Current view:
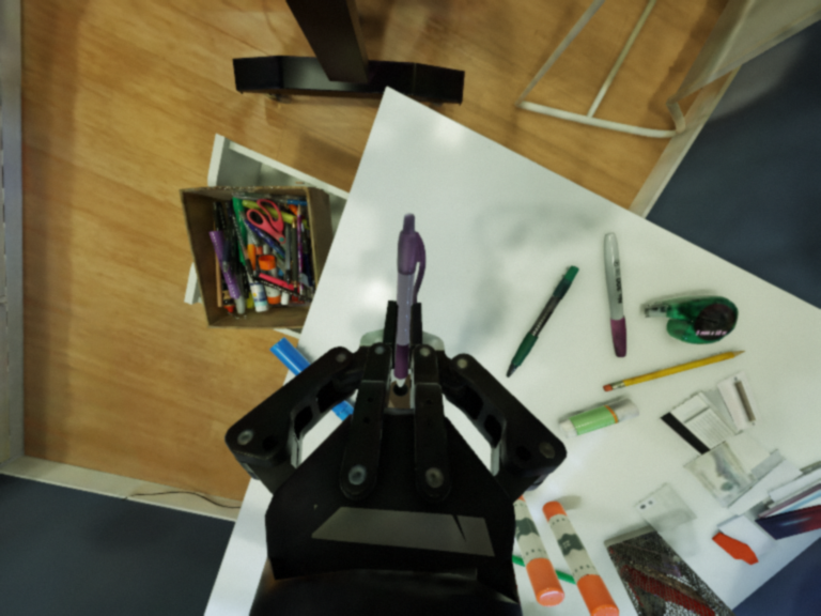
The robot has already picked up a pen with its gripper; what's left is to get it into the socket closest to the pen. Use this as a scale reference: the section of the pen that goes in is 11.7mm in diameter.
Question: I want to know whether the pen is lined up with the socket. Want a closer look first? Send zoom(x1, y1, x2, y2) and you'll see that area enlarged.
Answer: zoom(350, 330, 460, 440)
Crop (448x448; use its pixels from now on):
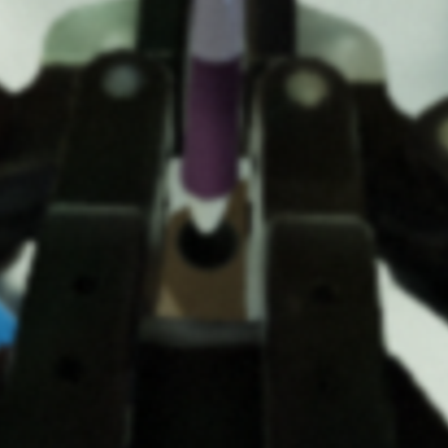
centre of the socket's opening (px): (207, 241)
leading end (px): (206, 223)
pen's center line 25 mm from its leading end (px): (210, 145)
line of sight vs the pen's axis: 35 degrees
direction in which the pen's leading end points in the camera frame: [-0.06, 0.77, 0.64]
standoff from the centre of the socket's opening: 15 mm
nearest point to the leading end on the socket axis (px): (209, 201)
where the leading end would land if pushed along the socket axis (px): (204, 263)
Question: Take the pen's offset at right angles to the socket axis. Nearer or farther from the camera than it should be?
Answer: nearer
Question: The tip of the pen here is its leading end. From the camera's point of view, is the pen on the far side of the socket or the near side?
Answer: The near side
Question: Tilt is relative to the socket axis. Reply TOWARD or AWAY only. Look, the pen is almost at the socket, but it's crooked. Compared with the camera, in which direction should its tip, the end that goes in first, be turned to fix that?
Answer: AWAY
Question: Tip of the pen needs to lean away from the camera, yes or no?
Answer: Yes
